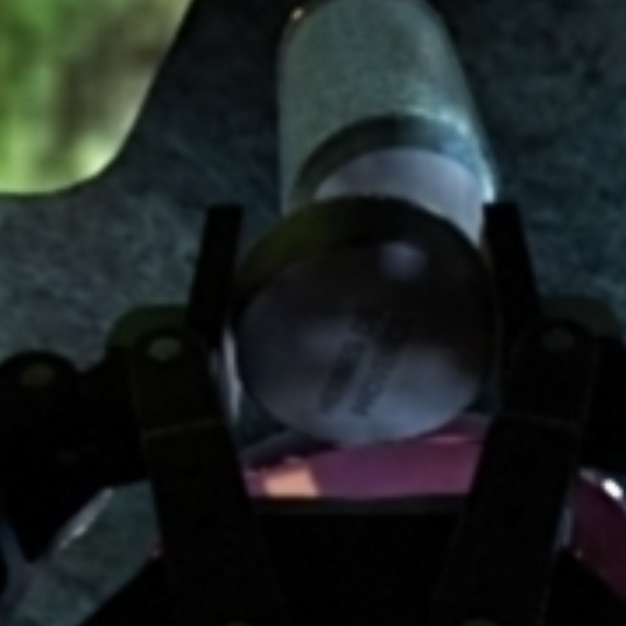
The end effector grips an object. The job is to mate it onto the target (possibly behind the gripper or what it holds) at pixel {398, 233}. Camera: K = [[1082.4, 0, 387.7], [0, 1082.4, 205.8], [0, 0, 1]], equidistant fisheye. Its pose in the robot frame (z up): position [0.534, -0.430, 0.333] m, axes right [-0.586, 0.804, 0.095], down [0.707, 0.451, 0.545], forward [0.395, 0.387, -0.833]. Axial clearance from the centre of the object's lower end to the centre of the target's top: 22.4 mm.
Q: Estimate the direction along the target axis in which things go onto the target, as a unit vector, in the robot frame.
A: [0.00, 0.00, -1.00]

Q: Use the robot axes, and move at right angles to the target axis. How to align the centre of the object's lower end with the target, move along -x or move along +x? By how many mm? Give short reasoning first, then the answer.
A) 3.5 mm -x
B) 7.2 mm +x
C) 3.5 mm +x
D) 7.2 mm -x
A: Move right ≈ 8.2 mm, along [-0.68, 0.73, 0.00]
Move to the far side ≈ 2.8 mm, along [0.73, 0.68, 0.00]
x: 8.2 × -0.68 + 2.8 × 0.73 = -3.5 mm
Final answer: A

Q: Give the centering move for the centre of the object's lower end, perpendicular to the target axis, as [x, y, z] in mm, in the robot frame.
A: [-3.5, 8.0, 0.0]

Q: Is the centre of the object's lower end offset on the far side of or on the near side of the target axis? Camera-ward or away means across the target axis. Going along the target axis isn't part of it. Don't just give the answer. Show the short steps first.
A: Leading end at (362, 300), target at (398, 233)
Gap along the axis ≈ 22.4 mm
Pushed straight on, it lands at (353, 227)
Its miss has a component of 12.2 px to the near side
Scale that way ≈ 4.3 px/mm
Offset = 12.2 / 4.3 = 2.8 mm
Final answer: near side

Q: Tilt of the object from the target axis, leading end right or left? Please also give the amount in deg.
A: 3° right

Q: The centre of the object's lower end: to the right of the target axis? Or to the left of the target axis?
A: left

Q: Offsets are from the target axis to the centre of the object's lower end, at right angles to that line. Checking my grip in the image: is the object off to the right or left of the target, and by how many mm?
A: Left, 8.2 mm

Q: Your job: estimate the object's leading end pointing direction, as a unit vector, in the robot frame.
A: [-0.03, 0.04, -1.00]

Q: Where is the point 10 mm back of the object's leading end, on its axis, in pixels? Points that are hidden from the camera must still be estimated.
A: (363, 337)

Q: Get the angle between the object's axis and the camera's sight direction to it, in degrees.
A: 38

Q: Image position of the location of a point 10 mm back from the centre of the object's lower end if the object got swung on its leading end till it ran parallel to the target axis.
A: (367, 337)
